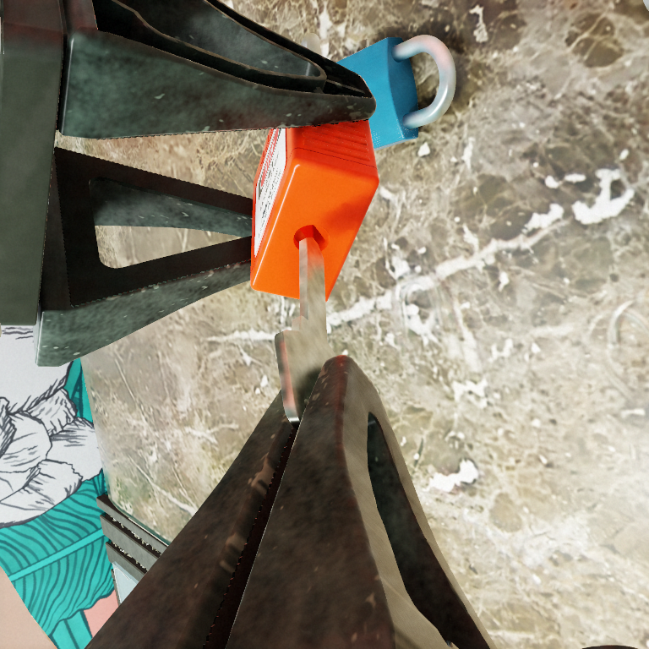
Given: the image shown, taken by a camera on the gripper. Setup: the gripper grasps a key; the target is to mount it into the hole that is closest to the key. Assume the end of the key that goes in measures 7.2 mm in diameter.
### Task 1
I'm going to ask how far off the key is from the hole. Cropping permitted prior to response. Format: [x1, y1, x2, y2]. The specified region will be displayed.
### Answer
[190, 180, 380, 370]
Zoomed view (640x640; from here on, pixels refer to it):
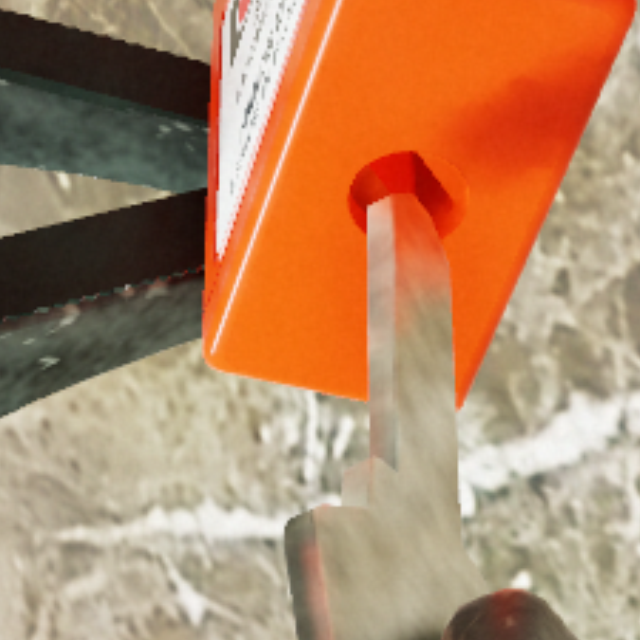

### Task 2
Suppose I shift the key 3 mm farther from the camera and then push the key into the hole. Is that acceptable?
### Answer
Yes. It's already straight, so go ahead.

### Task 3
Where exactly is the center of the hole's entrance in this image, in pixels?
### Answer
x=408, y=199

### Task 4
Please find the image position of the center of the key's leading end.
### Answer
x=408, y=210

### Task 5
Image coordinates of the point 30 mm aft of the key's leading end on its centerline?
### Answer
x=415, y=530

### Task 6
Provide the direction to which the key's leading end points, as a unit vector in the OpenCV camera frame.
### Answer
[-0.03, -0.70, 0.72]

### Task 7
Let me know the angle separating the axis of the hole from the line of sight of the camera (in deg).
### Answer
38°

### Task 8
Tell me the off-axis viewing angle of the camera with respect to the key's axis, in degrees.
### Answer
38°

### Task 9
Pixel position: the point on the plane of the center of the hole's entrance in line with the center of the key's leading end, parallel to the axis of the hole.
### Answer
x=405, y=166

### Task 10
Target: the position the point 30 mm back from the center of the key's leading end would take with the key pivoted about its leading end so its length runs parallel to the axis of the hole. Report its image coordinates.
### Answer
x=427, y=532

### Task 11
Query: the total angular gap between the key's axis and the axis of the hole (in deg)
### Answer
1°
